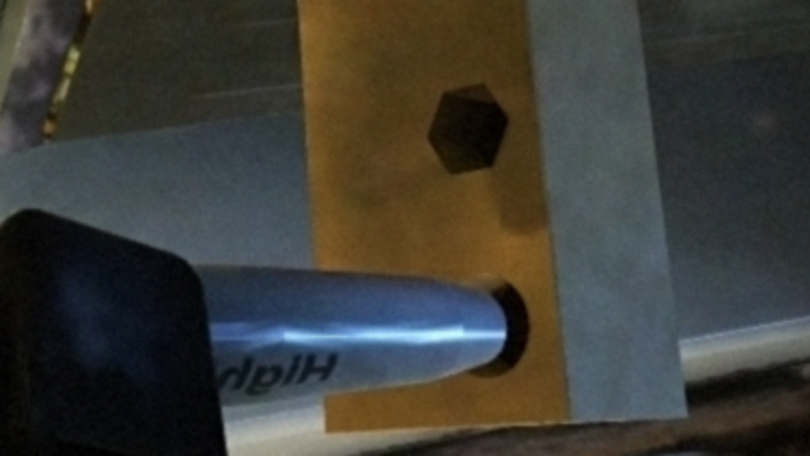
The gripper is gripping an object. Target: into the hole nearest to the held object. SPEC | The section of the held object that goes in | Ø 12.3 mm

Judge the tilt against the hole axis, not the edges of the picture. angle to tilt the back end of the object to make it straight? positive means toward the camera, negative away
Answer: -2°

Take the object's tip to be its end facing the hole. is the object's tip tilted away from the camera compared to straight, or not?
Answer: yes

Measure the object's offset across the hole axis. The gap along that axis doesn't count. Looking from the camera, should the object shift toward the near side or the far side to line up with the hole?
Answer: Far side

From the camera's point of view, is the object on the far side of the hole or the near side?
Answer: The near side

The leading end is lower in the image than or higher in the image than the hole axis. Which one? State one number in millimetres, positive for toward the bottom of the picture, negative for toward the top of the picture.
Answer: +0.2

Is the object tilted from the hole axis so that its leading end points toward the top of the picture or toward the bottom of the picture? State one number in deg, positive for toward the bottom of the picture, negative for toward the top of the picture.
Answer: -2

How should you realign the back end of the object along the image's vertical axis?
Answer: Tilt it up
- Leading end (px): (475, 327)
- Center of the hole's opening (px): (484, 325)
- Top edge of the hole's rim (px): (485, 273)
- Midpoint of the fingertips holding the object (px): (24, 296)
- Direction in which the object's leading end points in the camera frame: [0.69, 0.10, 0.72]
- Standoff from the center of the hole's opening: 12.6 mm
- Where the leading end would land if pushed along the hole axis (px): (531, 329)
